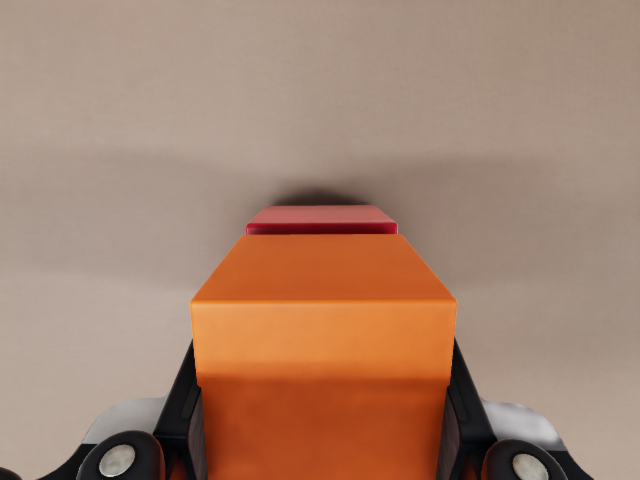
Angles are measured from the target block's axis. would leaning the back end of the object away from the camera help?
no

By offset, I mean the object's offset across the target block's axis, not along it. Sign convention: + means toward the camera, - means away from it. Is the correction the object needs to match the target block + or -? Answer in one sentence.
The correction is +.

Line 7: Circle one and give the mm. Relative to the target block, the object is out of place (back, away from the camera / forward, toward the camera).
Back, away from the camera, 3.0 mm

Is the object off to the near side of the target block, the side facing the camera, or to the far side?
far
